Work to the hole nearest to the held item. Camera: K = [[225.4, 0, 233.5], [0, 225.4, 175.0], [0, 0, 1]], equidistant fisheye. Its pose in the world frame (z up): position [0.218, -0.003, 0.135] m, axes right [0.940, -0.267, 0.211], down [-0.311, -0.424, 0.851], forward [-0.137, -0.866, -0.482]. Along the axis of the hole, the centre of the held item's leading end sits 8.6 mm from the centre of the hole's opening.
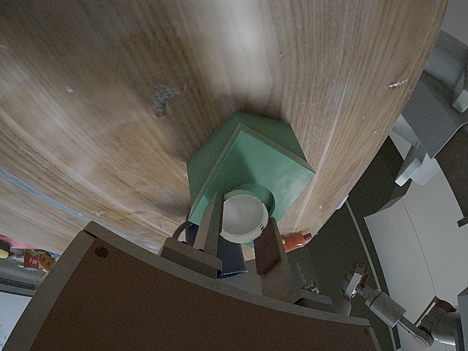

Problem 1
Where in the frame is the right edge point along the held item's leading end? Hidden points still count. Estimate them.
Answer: [263, 209]
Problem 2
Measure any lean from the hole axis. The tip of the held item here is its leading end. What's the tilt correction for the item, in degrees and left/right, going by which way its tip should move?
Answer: 7.2° right
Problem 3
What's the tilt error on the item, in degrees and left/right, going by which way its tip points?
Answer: 7.2° left
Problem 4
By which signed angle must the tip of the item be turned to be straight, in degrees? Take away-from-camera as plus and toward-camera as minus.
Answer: -9.9°
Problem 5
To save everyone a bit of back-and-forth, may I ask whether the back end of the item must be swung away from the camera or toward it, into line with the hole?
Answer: Away
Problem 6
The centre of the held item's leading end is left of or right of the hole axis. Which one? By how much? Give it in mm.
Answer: Left, 8.6 mm
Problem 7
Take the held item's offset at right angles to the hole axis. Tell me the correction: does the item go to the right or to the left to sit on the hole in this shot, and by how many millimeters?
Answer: To the right, 8.6 millimeters
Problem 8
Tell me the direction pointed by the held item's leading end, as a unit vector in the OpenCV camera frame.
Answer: [-0.11, -0.24, 0.96]
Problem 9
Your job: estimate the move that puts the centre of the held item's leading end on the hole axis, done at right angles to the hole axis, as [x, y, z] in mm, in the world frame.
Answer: [8.3, -2.0, 1.5]
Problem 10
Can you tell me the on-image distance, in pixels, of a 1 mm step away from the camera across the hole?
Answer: 1.0
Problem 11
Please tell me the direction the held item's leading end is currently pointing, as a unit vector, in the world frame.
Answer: [-0.16, -0.70, -0.69]
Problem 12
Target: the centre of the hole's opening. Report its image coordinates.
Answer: [250, 206]
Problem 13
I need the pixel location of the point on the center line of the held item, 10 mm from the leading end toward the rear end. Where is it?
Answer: [241, 218]
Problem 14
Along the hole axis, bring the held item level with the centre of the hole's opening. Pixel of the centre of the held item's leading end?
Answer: [239, 206]
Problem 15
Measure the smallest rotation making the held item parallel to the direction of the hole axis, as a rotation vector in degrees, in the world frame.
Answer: [8, -8, 6]
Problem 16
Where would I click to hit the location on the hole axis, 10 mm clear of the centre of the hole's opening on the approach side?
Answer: [250, 213]
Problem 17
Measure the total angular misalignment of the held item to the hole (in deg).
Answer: 12.2°
